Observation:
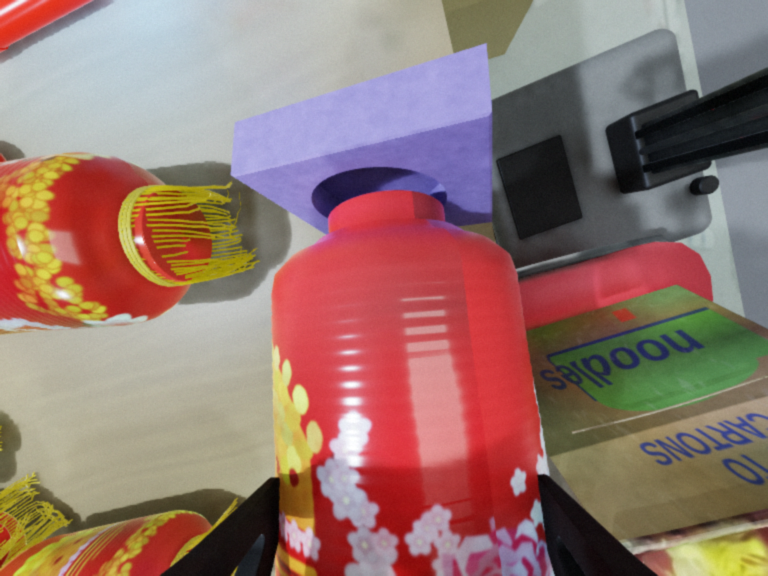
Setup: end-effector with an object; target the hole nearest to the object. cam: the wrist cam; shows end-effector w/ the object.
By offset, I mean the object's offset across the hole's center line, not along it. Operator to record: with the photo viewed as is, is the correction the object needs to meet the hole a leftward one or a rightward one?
Leftward

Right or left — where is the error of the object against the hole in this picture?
Right

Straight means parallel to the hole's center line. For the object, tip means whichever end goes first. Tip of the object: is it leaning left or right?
Left.

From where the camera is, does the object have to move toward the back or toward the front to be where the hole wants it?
front
